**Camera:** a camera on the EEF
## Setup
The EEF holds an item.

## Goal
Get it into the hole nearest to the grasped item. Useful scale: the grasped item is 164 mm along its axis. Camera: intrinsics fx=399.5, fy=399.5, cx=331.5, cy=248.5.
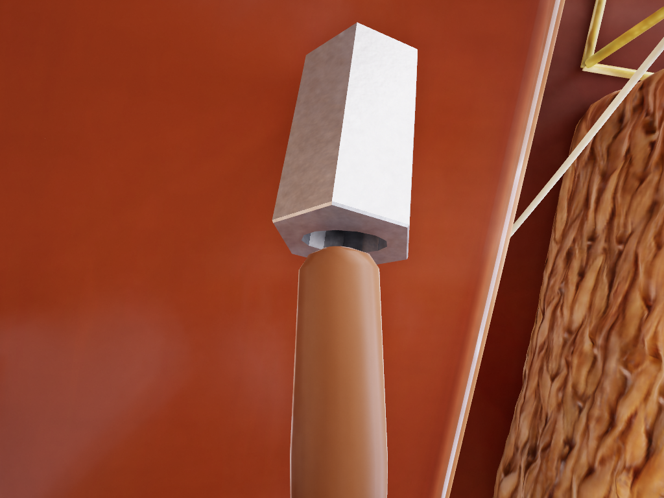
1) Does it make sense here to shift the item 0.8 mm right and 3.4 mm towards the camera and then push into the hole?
Not yet. That move goes the wrong way. Swing the item's back end 7° left and 12° towards the camera, pivoting on its leading end. Move the item 0.8 mm right and 3.4 mm away from the camera. Then guide it straight in.
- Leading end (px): (338,251)
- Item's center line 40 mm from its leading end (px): (337,461)
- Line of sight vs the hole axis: 65°
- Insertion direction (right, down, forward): [0.12, -0.91, 0.40]
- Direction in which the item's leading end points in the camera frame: [0.01, -0.98, 0.20]
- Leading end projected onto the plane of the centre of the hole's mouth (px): (340,234)
